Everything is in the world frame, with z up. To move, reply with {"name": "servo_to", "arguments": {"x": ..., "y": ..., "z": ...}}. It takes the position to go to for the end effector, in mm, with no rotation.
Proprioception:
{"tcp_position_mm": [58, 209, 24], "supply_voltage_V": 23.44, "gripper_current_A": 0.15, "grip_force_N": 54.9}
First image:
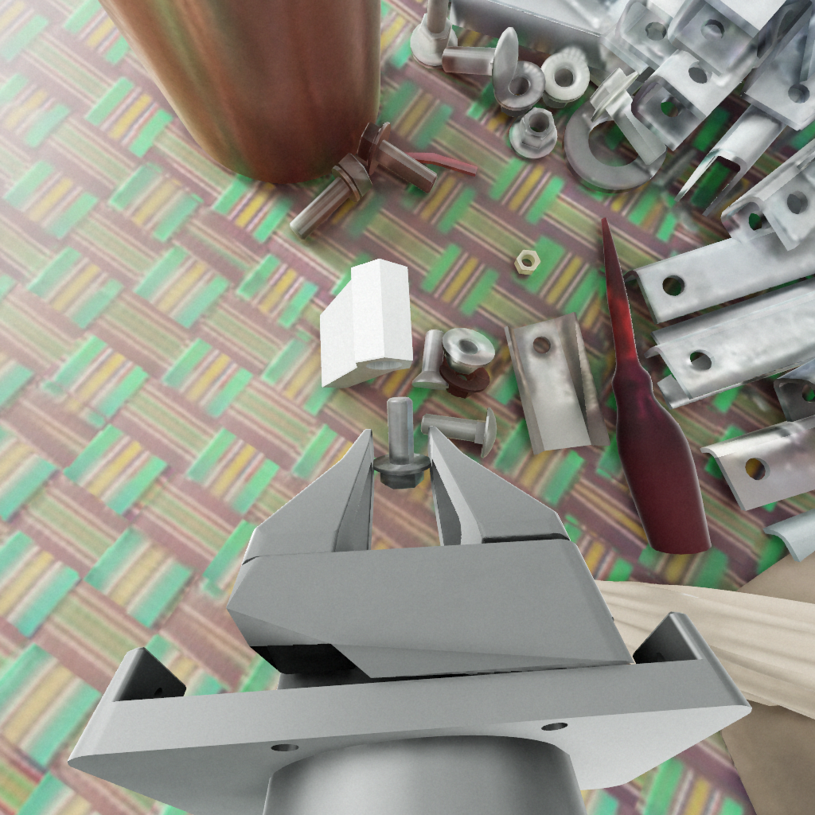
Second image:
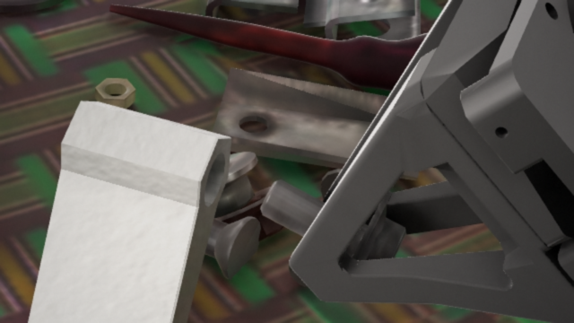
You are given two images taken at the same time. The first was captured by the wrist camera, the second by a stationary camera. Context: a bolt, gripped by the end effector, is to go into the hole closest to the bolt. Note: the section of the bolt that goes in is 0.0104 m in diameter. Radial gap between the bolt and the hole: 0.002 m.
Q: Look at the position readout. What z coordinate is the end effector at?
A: 24 mm
